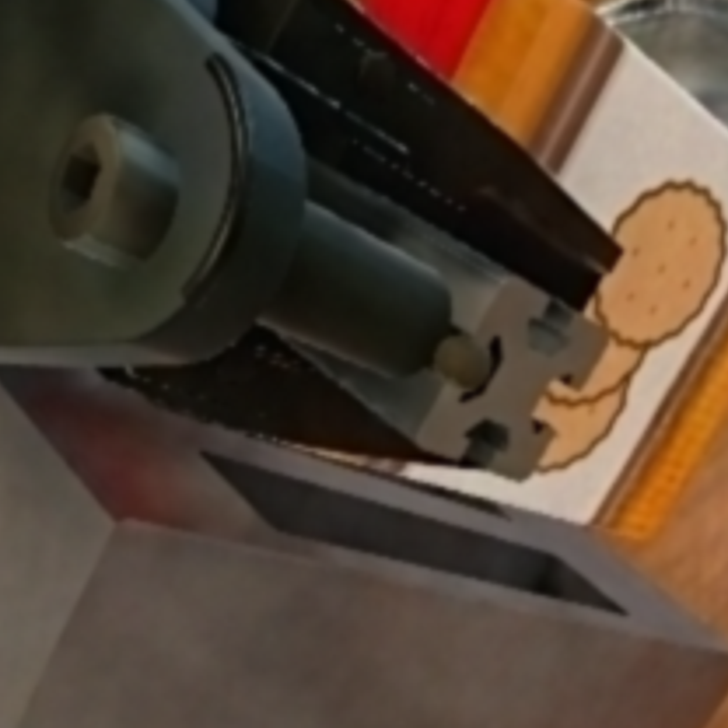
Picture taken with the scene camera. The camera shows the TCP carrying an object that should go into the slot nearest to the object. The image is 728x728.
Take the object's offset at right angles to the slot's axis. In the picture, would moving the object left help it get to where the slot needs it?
No
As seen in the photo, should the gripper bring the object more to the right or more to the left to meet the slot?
It should bring it more to the right.
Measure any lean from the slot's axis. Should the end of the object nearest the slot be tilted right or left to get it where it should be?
left
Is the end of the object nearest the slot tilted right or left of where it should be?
right
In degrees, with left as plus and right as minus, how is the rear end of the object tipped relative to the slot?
+2°
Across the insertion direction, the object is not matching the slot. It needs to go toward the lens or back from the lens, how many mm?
Back from the lens, 4.7 mm.
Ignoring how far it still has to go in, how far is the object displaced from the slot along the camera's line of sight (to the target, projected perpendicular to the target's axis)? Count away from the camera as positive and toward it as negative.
-4.7 mm
